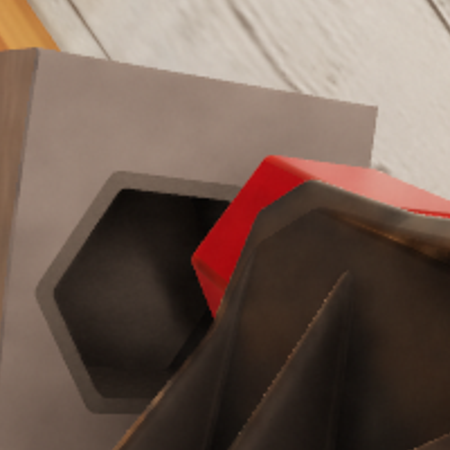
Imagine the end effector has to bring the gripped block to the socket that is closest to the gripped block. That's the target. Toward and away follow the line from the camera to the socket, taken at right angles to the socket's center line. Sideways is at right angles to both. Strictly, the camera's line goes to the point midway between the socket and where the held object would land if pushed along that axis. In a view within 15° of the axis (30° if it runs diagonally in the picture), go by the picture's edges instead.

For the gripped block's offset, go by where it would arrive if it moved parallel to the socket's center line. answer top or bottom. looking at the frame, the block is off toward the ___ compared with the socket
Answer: top
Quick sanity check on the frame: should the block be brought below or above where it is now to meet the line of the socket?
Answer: Below
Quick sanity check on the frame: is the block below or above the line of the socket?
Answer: Above
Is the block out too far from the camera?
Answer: Yes
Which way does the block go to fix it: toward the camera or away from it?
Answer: Toward the camera, 10.6 mm.
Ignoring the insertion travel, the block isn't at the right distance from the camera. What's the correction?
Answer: Bring it closer to the camera.
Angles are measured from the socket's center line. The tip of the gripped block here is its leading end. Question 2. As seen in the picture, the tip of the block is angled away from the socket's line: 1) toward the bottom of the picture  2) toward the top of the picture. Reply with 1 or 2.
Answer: 2
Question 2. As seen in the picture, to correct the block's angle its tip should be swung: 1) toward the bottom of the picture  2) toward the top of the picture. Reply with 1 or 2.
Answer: 1
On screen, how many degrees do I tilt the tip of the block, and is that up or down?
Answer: 8°, down
